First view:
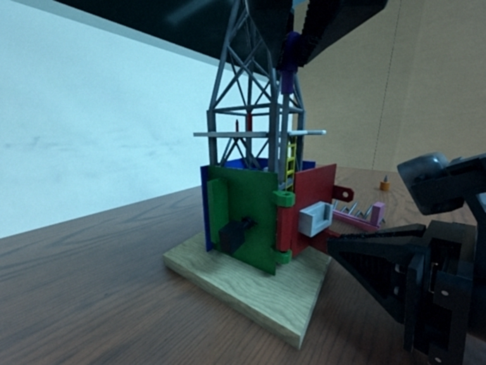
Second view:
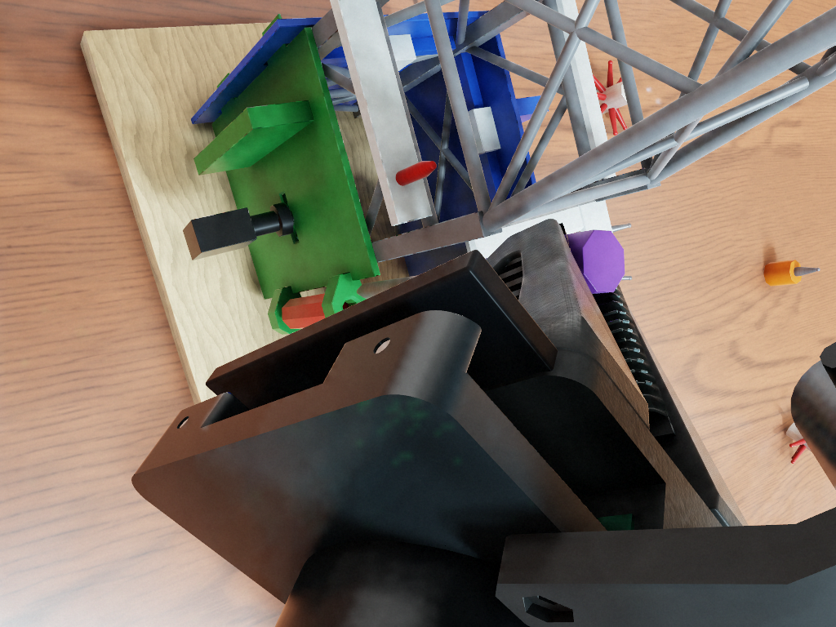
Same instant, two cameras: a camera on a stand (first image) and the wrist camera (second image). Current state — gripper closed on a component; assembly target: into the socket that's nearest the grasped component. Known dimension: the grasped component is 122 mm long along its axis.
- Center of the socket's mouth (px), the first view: (285, 193)
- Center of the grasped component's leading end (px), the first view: (280, 184)
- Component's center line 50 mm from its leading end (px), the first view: (284, 131)
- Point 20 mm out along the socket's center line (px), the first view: (286, 173)
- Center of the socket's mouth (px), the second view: (351, 307)
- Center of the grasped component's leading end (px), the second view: (358, 291)
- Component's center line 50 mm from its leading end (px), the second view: (432, 282)
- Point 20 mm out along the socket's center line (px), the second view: (376, 304)
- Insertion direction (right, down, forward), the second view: [-0.55, 0.05, 0.83]
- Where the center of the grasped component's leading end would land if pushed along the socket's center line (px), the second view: (349, 293)
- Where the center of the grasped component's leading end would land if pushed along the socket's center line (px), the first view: (280, 192)
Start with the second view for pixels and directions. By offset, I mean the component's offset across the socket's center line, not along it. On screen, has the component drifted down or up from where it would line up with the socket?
Up
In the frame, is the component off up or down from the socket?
up
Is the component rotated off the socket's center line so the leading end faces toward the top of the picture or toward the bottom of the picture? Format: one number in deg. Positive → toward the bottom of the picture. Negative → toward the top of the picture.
-1
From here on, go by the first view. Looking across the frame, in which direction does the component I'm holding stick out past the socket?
To the left.
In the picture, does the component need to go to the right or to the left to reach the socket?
It needs to go to the right.
